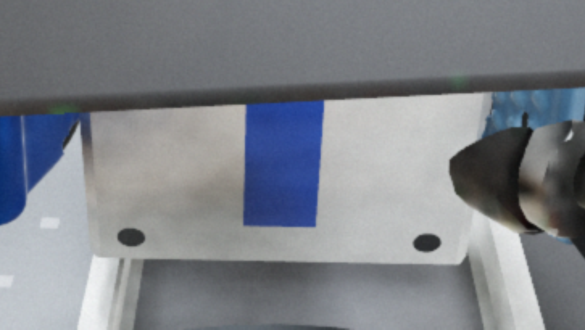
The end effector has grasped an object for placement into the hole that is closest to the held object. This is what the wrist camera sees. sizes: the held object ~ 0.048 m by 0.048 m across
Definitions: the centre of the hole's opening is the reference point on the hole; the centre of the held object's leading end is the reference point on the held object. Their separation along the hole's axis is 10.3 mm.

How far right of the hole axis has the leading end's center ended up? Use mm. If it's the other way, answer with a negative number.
-5.2

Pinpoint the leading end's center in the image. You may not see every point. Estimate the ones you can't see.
(276, 135)

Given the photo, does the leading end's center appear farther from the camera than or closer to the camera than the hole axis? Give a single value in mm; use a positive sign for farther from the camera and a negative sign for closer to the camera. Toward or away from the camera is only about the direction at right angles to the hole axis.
+11.2

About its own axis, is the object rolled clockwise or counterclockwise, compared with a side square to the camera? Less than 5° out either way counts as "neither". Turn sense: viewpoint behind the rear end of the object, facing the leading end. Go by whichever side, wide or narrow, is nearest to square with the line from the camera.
neither

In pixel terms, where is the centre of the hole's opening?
(309, 244)

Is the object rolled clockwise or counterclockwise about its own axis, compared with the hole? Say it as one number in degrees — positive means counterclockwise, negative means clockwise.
+1

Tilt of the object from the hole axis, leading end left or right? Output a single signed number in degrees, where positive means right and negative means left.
0

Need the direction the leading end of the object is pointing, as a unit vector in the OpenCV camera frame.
[-0.01, 0.78, 0.62]

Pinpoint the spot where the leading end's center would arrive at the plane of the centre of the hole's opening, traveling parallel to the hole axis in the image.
(274, 198)

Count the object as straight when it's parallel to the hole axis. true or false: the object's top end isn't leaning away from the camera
true

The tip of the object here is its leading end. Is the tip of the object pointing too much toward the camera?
No
